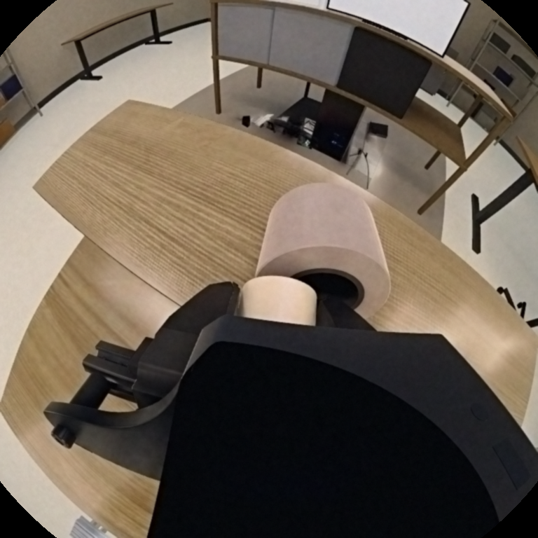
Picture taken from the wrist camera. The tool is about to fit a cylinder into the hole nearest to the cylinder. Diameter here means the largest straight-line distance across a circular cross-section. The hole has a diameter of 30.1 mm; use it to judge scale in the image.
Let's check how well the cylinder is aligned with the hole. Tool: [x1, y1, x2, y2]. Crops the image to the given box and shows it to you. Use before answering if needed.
[130, 170, 380, 420]
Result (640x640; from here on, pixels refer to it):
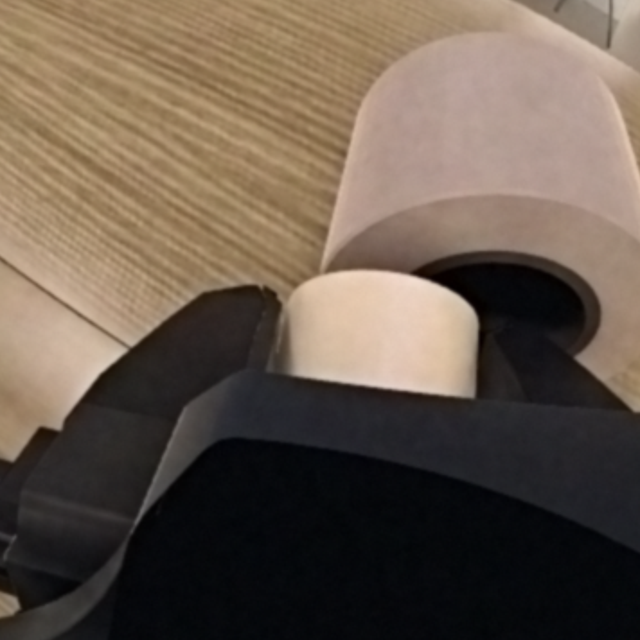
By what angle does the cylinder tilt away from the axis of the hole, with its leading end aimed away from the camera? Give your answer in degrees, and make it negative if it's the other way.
-9
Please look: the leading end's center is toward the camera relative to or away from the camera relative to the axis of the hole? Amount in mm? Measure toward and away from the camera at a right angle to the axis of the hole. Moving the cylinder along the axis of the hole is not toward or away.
4.4 mm toward
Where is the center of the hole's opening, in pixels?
[492, 324]
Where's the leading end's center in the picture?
[382, 317]
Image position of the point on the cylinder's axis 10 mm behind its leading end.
[375, 379]
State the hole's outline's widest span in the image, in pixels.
187
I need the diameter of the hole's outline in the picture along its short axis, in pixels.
110
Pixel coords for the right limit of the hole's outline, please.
[583, 329]
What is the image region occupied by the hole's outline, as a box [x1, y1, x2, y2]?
[398, 262, 585, 372]
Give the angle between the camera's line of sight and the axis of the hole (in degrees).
55
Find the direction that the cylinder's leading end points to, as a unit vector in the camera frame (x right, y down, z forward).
[0.13, -0.84, 0.53]
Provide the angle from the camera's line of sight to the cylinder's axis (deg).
64
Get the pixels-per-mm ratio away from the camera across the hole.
3.7
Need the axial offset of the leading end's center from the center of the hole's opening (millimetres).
3.2
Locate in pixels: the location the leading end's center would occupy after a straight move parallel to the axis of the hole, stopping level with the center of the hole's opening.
[385, 300]
